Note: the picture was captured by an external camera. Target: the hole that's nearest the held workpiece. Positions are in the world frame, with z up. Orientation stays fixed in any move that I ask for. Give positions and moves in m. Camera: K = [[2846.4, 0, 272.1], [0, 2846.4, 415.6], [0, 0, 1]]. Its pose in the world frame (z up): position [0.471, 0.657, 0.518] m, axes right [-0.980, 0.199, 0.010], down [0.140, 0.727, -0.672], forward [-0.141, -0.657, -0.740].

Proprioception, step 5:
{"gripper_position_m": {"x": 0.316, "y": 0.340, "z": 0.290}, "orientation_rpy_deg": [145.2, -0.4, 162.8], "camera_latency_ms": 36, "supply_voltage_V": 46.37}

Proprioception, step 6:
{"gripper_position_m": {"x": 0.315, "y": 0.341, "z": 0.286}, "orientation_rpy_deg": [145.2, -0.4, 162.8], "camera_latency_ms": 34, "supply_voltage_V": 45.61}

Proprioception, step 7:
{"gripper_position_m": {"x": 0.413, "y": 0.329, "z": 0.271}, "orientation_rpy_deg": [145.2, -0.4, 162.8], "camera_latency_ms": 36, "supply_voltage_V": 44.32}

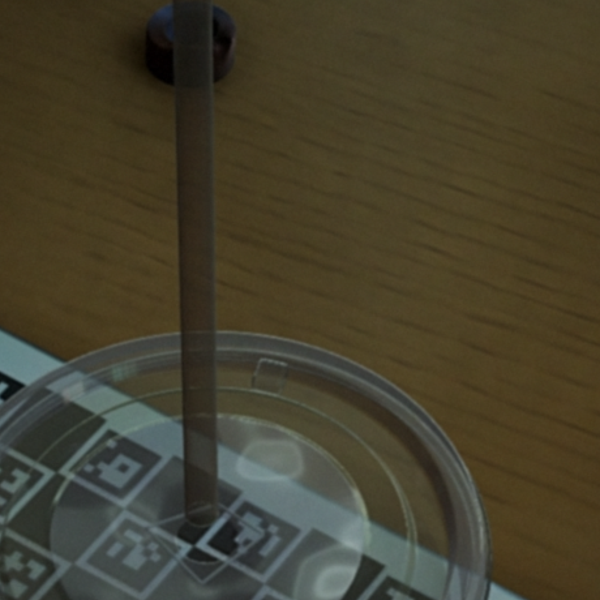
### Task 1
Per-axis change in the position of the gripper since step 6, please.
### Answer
{"x": 0.098, "y": -0.012, "z": -0.015}
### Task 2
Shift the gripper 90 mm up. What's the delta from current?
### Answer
{"x": 0.000, "y": 0.000, "z": 0.090}
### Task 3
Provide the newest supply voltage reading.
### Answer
44.32 V
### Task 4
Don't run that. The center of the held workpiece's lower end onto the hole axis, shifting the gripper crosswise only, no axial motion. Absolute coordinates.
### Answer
{"x": 0.413, "y": 0.328, "z": 0.271}
